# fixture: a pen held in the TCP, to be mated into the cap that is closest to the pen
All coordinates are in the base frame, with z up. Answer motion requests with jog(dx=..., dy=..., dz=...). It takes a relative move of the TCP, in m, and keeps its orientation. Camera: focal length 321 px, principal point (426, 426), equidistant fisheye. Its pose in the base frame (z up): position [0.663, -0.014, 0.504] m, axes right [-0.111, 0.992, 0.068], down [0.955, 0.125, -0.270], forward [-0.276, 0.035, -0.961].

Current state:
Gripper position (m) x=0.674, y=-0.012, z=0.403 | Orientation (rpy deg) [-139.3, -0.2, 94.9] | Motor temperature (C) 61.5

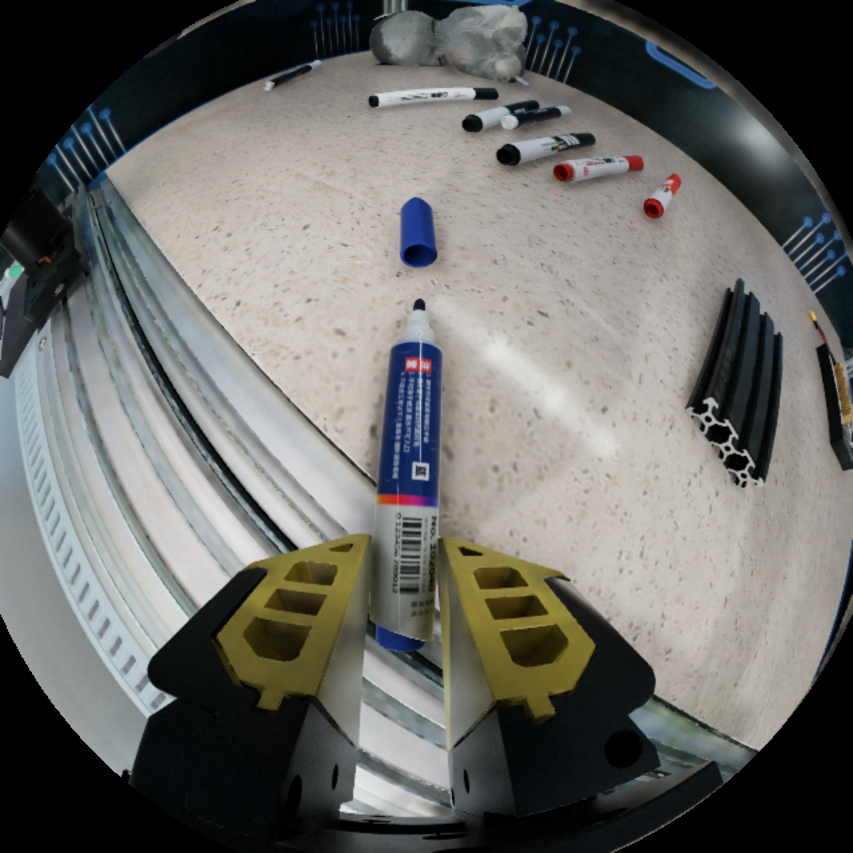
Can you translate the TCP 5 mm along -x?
jog(dx=-0.005, dy=0.000, dz=0.000)
